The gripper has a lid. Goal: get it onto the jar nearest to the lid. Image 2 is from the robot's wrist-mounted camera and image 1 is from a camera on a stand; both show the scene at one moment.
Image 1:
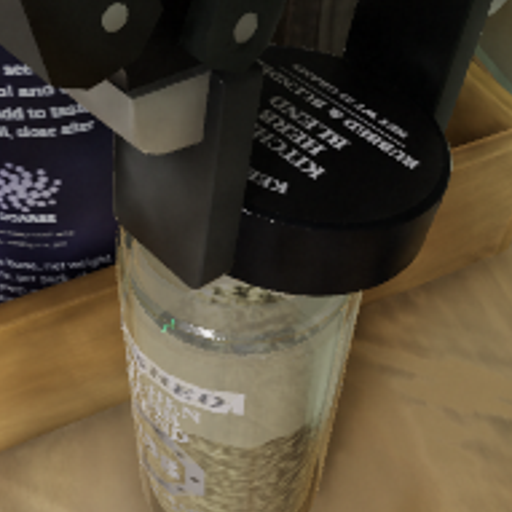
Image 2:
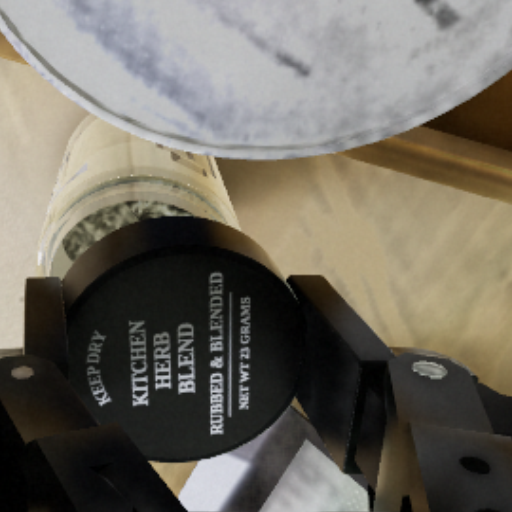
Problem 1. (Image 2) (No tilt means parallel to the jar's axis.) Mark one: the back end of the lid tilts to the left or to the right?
right

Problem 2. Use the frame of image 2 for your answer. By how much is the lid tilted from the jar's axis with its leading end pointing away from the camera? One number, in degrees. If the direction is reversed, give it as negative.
-4
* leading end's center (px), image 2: (168, 324)
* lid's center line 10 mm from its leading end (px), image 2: (177, 350)
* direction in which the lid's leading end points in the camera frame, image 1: [-0.15, 0.70, 0.70]
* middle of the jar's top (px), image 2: (140, 290)
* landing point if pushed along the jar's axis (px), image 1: (286, 212)

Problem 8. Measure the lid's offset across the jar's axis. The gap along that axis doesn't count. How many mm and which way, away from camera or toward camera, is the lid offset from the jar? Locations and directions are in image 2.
6 mm away from the camera.

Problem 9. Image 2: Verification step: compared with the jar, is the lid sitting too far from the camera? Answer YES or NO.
YES
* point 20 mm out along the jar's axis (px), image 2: (141, 333)
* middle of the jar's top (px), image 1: (243, 212)
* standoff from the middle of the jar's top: 5 mm
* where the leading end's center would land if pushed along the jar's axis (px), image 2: (167, 313)
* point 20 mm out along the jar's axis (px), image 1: (247, 124)
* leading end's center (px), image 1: (288, 190)
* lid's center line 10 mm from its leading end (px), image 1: (301, 145)

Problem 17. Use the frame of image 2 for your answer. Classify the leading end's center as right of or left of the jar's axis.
right
